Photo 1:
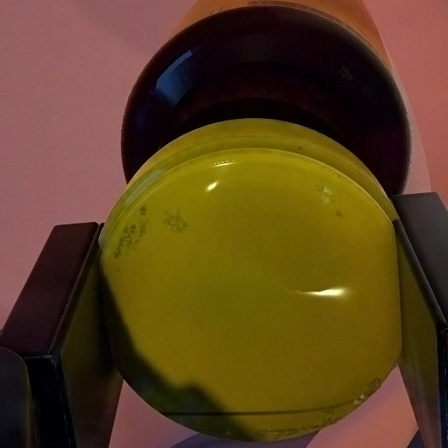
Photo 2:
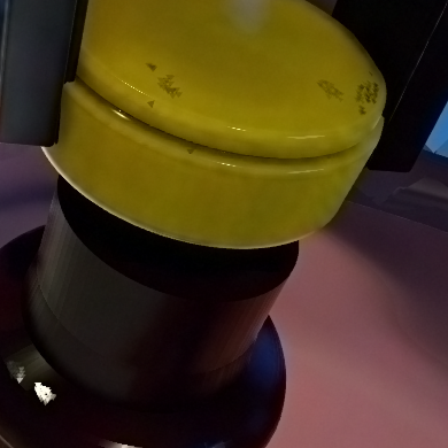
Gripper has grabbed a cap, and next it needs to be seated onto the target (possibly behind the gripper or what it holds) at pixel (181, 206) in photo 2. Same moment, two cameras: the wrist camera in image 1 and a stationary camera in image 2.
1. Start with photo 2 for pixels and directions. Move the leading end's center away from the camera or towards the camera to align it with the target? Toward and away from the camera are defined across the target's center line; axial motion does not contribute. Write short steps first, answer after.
Photo 2: leading end at (194, 135), target at (181, 206)
Photo 1: leading end at (253, 261), target at (254, 206)
Let g be the gap along the axis, d the offset away from photo 2's camera, and s the offset to the right in photo 2
s ≈ -1.9 mm
In photo 2 it looks 9.0 mm out along the axis: 0.8 g + 0.6 d + 0.01 s = 9.0
In photo 1 it looks 7.4 mm out along the axis: 0.35 g + 0.92 d - 0.17 s = 7.4
Solving: g = 7.7 mm, d = 4.8 mm
So: Towards
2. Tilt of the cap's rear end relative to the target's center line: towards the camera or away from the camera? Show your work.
Leading end at (194, 135)
10 mm back along its center line: (216, 67)
If it were straight, that would be at (220, 67)
The difference has a component of 1.3 px towards the camera
At about 3.77 px/mm, that's 1.3 / 3.77 = 0.3 mm
Its rear end leans asin(0.3 / 10) = 2° that way, so its leading end points away from the camera
So: Towards
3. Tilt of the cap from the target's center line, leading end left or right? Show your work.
Leading end at (194, 135)
10 mm back along its center line: (216, 67)
If it were straight, that would be at (220, 67)
The difference has a component of 3.8 px left
At about 8.49 px/mm, that's 3.8 / 8.49 = 0.4 mm
Its rear end leans asin(0.4 / 10) = 2° that way, so its leading end points right
So: Right
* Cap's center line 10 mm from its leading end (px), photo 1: (252, 292)
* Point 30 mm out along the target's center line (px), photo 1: (239, 299)
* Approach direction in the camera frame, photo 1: [0.11, -0.35, 0.93]
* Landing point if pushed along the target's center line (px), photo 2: (176, 181)
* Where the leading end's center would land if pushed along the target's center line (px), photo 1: (256, 240)
